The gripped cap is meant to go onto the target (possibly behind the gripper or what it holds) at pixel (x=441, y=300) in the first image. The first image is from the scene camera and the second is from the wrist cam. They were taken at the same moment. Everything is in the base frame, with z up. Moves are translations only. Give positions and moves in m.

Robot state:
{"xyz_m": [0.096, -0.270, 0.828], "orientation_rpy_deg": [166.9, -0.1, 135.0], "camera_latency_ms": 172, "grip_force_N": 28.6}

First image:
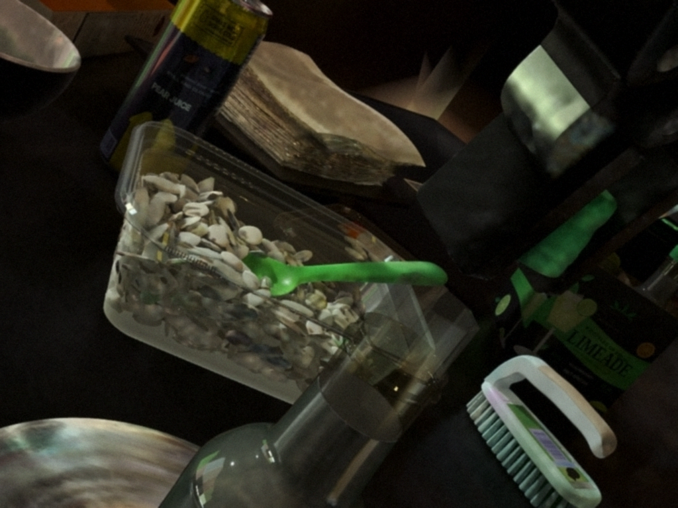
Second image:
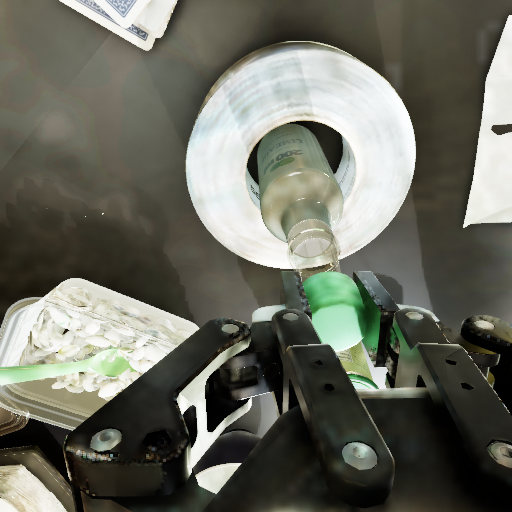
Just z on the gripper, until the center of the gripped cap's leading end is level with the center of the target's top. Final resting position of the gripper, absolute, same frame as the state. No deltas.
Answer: [0.096, -0.270, 0.808]
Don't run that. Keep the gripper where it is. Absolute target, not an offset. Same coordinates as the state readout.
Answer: [0.096, -0.270, 0.828]
